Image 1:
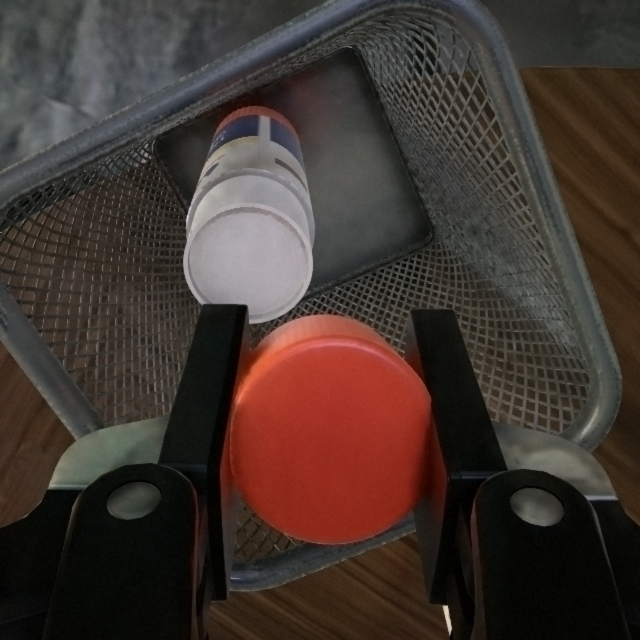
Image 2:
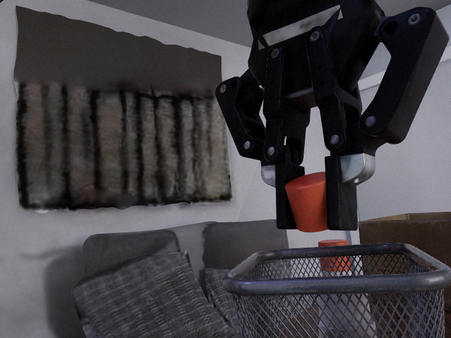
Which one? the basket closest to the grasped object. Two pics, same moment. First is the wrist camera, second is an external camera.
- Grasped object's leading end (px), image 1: (323, 399)
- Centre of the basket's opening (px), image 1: (314, 340)
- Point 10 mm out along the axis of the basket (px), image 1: (316, 367)
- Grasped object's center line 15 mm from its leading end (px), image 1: (329, 422)
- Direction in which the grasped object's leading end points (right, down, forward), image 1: [-0.05, -0.10, 0.99]
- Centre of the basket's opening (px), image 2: (326, 259)
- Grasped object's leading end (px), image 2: (320, 222)
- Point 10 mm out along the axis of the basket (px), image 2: (324, 240)
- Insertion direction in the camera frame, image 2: [0.08, 0.99, -0.12]
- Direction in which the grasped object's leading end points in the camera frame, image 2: [0.31, 0.94, 0.13]
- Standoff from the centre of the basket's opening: 20.2 mm
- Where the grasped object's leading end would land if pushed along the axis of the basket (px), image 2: (325, 259)
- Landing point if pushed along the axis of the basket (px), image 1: (318, 340)

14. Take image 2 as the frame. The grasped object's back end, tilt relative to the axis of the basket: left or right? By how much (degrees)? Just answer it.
9° left

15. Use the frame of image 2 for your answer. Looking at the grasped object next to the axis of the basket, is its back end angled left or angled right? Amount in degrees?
9° left

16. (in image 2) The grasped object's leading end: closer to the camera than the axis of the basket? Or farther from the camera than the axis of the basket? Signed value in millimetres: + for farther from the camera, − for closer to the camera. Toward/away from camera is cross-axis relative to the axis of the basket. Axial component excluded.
0.4

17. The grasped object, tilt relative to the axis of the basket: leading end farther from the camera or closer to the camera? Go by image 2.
Farther

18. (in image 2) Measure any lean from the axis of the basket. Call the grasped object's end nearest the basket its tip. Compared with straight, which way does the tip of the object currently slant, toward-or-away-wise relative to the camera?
Away from the camera
